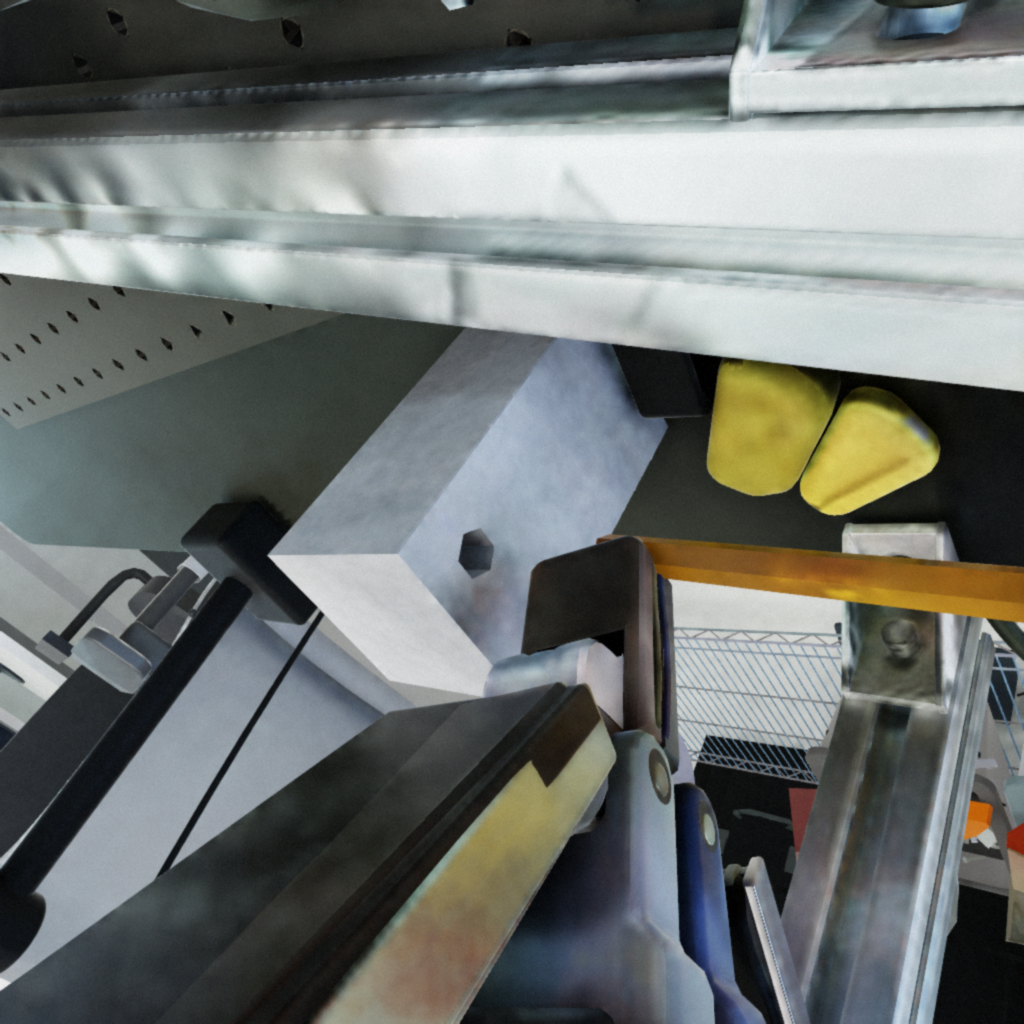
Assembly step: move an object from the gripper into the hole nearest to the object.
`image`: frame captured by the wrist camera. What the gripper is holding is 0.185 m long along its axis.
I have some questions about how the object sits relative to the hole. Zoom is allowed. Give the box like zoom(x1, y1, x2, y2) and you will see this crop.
zoom(310, 300, 770, 760)
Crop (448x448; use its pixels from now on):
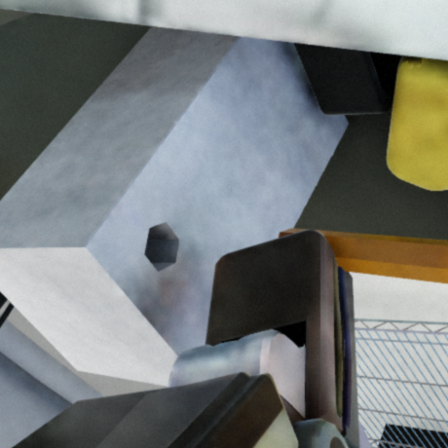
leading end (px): (285, 245)
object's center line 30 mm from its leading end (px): (430, 259)
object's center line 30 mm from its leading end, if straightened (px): (434, 243)
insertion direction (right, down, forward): [-0.74, 0.05, 0.68]
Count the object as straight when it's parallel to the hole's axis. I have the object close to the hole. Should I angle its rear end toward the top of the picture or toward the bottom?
Top
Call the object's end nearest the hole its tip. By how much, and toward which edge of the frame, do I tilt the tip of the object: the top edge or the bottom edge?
4.9° toward the bottom edge
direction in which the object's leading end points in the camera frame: [-0.70, -0.04, 0.71]
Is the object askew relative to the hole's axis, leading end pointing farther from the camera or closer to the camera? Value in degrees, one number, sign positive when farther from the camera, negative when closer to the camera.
+2.7
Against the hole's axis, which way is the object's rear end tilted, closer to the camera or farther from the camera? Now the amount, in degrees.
closer, 2.7 degrees
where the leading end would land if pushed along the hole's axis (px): (177, 246)
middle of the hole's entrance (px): (162, 246)
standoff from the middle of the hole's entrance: 29.0 mm
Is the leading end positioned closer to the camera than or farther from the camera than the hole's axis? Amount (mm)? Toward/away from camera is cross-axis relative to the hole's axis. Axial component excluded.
farther, 4.7 mm
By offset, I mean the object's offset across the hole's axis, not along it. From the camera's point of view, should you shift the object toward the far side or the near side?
The near side
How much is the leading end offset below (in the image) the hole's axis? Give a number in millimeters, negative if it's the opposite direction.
0.0
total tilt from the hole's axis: 5.6 degrees
